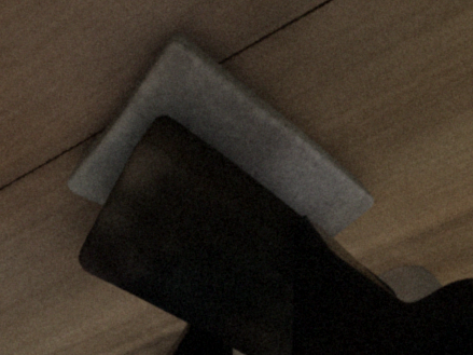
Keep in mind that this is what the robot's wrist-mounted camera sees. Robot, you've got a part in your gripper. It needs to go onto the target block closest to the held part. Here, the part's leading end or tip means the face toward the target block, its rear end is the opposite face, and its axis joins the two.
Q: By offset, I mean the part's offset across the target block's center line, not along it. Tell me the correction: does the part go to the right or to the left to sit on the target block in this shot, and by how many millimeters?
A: To the left, 4 millimeters

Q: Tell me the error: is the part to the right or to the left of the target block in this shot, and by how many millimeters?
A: To the right, 4 millimeters

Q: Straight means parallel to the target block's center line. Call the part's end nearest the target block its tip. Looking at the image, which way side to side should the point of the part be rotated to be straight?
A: Left

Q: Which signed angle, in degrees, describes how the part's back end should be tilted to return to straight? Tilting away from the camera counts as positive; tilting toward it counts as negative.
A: +10°

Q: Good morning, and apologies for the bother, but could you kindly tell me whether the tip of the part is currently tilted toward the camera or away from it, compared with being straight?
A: Away

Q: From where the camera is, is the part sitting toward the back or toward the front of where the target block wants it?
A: back

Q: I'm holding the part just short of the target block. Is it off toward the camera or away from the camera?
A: It's off away from the camera.

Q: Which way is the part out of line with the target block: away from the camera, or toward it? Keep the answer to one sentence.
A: It is out of line away from the camera.
